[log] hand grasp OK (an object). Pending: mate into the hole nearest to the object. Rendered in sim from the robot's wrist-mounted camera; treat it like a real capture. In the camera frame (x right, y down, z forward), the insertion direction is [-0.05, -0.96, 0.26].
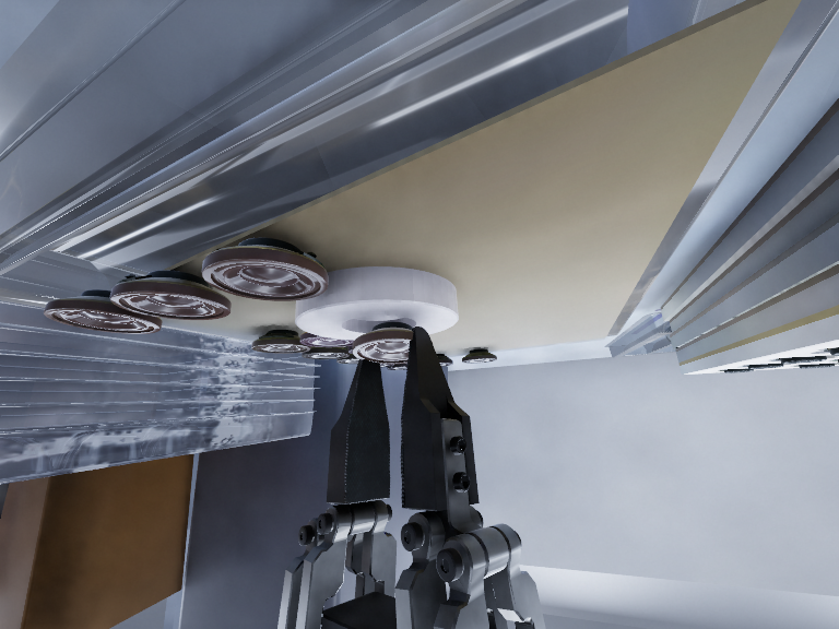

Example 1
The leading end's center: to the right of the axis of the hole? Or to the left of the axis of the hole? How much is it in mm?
Right, 6 mm
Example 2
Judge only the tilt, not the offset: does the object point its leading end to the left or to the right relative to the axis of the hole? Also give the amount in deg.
Right, 2 degrees
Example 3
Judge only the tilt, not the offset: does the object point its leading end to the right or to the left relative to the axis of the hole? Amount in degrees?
Right, 2 degrees
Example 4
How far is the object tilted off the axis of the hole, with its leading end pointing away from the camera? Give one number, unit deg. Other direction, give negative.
9
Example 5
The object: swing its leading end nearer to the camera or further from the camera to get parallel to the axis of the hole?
Nearer
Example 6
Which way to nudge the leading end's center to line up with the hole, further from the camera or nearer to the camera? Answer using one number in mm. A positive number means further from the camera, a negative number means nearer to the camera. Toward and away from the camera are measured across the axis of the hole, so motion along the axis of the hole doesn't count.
6
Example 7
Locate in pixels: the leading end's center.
(392, 329)
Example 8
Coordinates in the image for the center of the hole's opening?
(379, 325)
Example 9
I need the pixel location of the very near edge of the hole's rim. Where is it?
(378, 315)
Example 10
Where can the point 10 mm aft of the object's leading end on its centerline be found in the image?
(393, 351)
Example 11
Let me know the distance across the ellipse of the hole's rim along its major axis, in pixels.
75 px
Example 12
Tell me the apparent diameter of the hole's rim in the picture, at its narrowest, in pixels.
18 px
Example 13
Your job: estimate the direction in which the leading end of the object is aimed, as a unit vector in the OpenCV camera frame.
[-0.04, -0.91, 0.42]
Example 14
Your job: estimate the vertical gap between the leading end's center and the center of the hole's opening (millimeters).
3 mm
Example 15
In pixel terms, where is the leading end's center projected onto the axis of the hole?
(379, 332)
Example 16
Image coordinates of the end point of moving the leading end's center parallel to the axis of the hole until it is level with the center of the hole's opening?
(392, 321)
